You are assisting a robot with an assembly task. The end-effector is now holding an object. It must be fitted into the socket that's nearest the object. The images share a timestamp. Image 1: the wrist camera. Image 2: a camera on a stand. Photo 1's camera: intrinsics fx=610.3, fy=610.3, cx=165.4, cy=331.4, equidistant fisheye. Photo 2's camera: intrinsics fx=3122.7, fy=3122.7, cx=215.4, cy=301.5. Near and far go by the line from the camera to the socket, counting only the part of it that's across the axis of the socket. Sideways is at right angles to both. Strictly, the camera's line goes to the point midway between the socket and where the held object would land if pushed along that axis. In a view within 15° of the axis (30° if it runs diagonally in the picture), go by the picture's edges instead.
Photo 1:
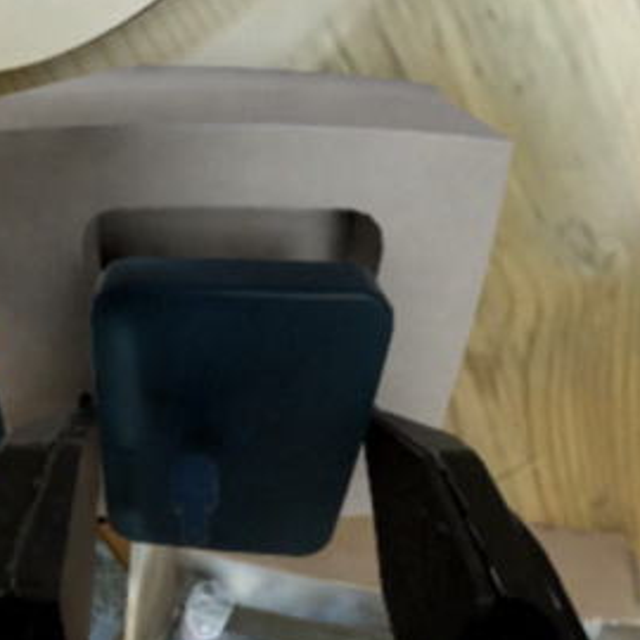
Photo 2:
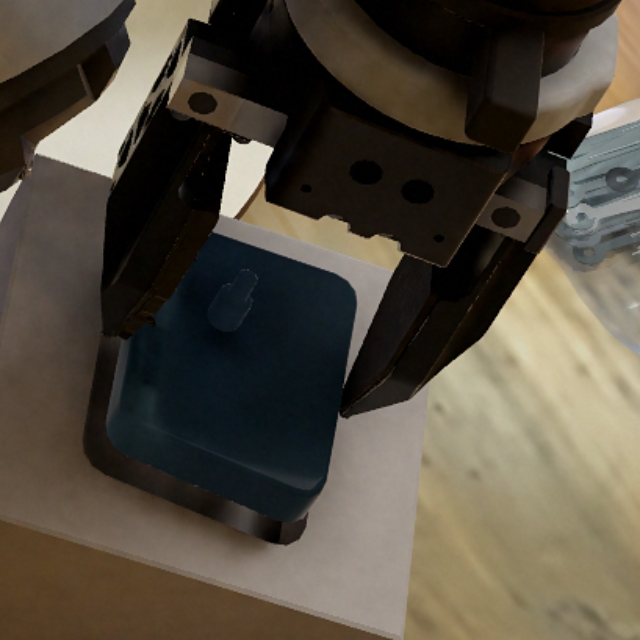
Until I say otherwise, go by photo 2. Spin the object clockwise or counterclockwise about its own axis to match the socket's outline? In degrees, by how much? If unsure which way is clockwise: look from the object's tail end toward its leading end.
counterclockwise, 1°

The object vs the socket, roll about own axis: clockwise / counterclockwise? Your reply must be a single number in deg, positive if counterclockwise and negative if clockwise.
-1

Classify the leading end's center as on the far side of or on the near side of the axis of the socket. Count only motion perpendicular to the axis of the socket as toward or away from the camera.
near side

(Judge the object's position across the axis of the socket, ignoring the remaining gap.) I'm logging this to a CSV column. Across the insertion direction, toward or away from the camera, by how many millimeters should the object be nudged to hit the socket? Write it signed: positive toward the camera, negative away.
-3

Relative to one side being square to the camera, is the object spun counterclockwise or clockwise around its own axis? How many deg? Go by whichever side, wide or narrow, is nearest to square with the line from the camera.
counterclockwise, 17°

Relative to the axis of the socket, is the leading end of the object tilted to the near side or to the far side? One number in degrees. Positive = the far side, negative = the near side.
-3

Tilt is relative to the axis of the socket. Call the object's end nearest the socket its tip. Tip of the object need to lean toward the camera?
No
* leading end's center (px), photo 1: (231, 410)
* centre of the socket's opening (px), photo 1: (230, 368)
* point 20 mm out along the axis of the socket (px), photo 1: (237, 442)
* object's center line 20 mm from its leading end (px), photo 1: (238, 488)
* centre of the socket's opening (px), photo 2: (213, 389)
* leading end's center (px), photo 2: (224, 383)
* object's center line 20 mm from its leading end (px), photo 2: (259, 327)
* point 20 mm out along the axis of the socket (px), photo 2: (247, 339)
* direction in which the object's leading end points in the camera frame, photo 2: [-0.35, 0.58, 0.74]
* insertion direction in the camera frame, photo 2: [-0.34, 0.54, 0.77]
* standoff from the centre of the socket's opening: 8 mm
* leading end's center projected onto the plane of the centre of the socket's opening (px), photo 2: (211, 403)
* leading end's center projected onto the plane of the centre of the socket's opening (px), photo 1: (229, 383)
